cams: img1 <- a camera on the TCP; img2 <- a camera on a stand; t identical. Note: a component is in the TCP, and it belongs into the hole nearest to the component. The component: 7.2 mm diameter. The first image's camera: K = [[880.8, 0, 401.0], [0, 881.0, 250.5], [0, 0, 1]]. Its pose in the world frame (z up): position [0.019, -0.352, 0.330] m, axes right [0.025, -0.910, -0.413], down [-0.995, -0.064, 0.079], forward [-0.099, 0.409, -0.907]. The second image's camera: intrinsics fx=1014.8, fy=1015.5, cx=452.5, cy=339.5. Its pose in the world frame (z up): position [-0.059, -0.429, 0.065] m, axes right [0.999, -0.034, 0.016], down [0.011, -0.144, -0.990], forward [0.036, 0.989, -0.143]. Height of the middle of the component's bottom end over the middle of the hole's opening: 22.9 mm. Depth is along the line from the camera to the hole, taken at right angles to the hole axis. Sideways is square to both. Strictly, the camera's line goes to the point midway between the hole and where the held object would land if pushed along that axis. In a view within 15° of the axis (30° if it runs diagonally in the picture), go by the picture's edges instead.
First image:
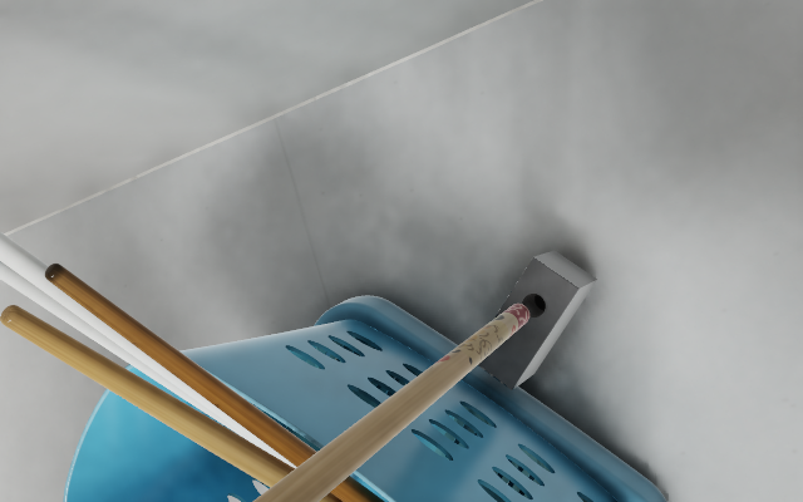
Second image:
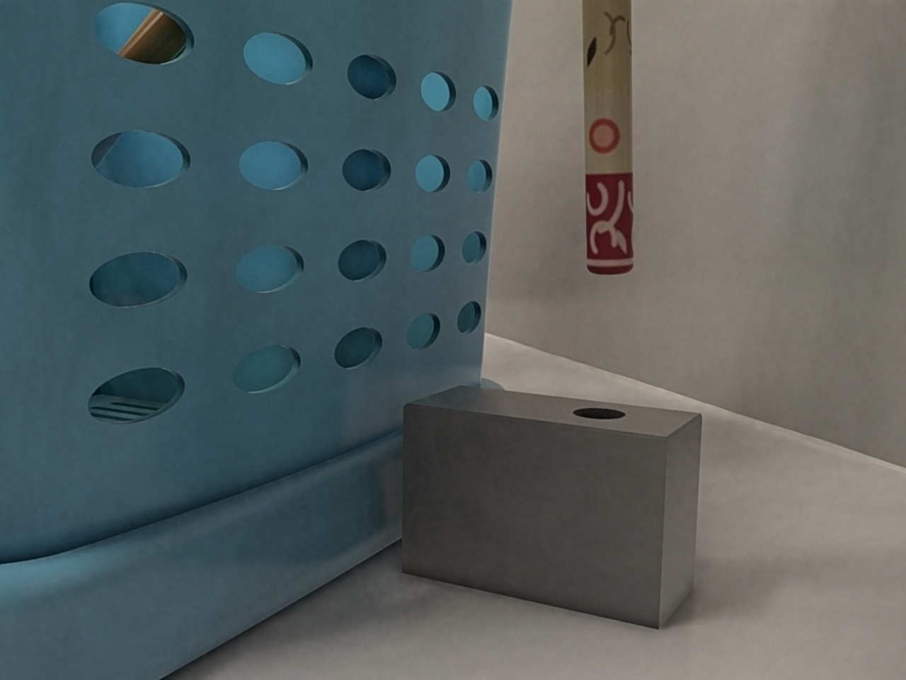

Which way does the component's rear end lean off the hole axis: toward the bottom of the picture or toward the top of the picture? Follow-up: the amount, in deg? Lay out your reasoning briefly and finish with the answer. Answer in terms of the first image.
Leading end at (519, 313)
50 mm back along its center line: (473, 350)
If it were straight, that would be at (467, 339)
The difference has a component of 12.8 px toward the bottom of the picture
At about 3.64 px/mm, that's 12.8 / 3.64 = 3.5 mm
Its rear end leans asin(3.5 / 50) = 4° that way, so its leading end points toward the top of the picture
So: down, 4°
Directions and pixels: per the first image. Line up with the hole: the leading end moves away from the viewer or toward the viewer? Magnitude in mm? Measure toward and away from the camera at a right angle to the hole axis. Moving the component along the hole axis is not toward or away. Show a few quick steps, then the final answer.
The first image: leading end at (519, 313), hole at (533, 305)
The second image: leading end at (610, 273), hole at (599, 413)
Let g be the gap along the axis, d the offset away from the first image's camera, and s the offset downward in the first image
s ≈ 0.4 mm
In the first image it looks 5.2 mm out along the axis: 0.31 g + 0.95 d = 5.2
In the second image it looks 22.0 mm out along the axis: 0.98 g + 0.16 d - 0.14 s = 22.0
Solving: g = 22.8 mm, d = -2.0 mm
So: away, 2.0 mm
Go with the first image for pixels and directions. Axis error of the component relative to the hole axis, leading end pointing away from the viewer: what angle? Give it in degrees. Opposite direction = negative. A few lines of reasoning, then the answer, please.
If it were straight, the component would be seen about 19° from end-on
It's seen about 19° from end-on
Its rear end leans 19 - 19 = 0°
So: 0
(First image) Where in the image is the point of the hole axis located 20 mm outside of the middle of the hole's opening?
(517, 313)
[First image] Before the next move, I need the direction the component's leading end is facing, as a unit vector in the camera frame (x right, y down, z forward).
[0.38, -0.14, 0.92]
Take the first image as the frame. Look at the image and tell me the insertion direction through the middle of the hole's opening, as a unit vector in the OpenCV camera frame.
[0.41, -0.08, 0.91]
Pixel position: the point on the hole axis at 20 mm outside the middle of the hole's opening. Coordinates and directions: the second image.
(603, 290)
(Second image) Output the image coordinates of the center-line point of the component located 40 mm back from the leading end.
(606, 7)
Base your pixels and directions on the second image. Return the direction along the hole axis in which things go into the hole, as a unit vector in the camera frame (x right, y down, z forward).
[-0.02, 0.99, 0.14]
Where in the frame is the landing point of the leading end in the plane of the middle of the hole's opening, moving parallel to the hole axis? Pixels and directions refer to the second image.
(604, 415)
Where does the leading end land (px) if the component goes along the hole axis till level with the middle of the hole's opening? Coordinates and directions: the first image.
(538, 304)
